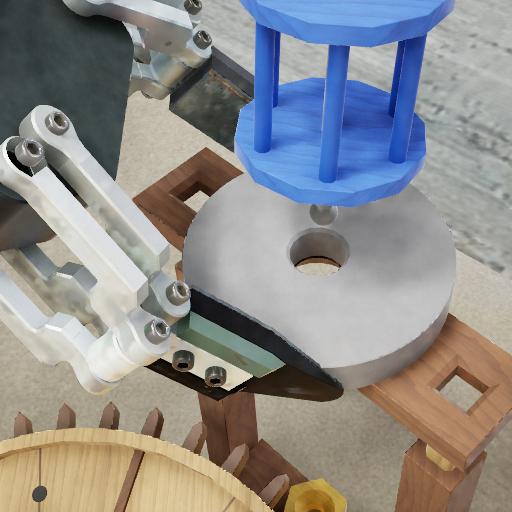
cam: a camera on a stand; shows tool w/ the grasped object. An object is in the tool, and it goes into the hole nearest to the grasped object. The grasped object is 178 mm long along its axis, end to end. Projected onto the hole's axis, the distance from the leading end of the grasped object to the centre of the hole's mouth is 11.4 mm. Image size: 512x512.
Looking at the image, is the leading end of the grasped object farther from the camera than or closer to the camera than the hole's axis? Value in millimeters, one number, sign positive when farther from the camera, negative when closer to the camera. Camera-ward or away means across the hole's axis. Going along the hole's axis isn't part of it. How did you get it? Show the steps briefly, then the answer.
Leading end at [322, 222], hole at [318, 251]
Gap along the axis ≈ 11.4 mm
Pushed straight in, it lands at [322, 248]
Its miss has a component of 3.2 px farther from the camera
Scale that way ≈ 2.6 px/mm
Offset = 3.2 / 2.6 = 1.2 mm
Answer: 1.2
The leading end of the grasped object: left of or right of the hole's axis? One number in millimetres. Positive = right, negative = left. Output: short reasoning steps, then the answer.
Leading end at [322, 222], hole at [318, 251]
Gap along the axis ≈ 11.4 mm
Pushed straight in, it lands at [322, 248]
Its miss has a component of 4.0 px right
Scale that way ≈ 3.43 px/mm
Offset = 4.0 / 3.43 = 1.2 mm
Answer: 1.2
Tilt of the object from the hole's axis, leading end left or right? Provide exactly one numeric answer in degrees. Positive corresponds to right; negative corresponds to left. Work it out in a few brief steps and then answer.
Leading end at [322, 222]
50 mm back along its center line: [336, 69]
If it were straight, that would be at [325, 82]
The difference has a component of 11.3 px right
At about 4.14 px/mm, that's 11.3 / 4.14 = 2.7 mm
Its top leans asin(2.7 / 50) = 3° that way, so its leading end points left
Answer: -3
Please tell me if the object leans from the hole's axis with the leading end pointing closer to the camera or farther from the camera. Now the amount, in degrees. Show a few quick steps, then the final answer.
Leading end at [322, 222]
50 mm back along its center line: [336, 69]
If it were straight, that would be at [325, 82]
The difference has a component of 13.8 px farther from the camera
At about 2.63 px/mm, that's 13.8 / 2.63 = 5.2 mm
Its top leans asin(5.2 / 50) = 6° that way, so its leading end points closer to the camera
Answer: 6° closer
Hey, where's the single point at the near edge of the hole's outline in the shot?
[317, 274]
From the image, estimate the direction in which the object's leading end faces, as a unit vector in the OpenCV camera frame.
[-0.02, 0.72, 0.70]
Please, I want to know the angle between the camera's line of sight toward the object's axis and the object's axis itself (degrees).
48
